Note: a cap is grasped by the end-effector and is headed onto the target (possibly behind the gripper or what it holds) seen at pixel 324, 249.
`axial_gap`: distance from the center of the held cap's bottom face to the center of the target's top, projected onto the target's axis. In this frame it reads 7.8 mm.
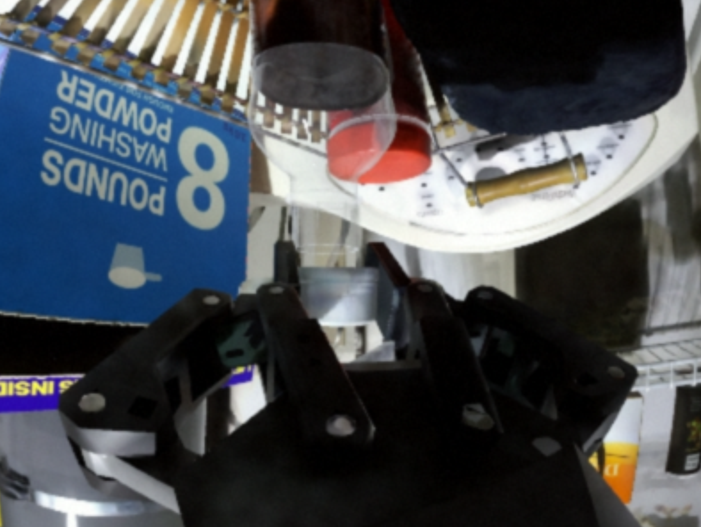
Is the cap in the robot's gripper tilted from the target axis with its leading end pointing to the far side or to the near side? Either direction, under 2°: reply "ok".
Near side
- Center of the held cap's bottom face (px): (335, 268)
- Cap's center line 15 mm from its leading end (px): (334, 309)
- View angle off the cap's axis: 88°
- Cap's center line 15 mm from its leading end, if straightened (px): (334, 309)
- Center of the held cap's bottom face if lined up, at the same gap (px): (324, 270)
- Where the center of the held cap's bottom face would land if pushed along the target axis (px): (335, 246)
